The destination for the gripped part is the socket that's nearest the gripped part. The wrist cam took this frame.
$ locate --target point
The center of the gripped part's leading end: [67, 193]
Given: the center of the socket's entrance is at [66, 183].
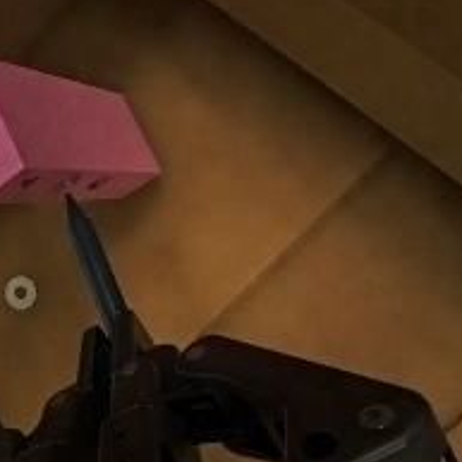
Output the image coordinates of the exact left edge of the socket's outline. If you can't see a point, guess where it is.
[52, 189]
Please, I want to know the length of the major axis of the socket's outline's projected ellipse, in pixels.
31 px
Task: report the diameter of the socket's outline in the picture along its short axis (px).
9 px
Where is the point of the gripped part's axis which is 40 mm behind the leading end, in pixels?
[103, 284]
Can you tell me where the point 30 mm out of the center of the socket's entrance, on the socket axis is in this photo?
[98, 249]
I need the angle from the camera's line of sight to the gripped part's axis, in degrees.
62 degrees
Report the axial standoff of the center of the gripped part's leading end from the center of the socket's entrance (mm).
5.3 mm
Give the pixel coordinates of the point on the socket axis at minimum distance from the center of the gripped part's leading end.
[72, 194]
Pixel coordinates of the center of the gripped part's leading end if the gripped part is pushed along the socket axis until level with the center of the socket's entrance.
[61, 182]
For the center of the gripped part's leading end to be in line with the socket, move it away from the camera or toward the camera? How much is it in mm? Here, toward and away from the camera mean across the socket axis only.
Unclear from this view: somewhere between 2.0 mm away and 17.0 mm away. I'd look again from closer, or from another side.
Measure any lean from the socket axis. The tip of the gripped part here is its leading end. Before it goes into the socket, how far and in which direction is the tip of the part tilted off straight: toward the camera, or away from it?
13° away from the camera
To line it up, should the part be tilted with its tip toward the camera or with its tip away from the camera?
Tilt it 13° with its tip toward the camera.
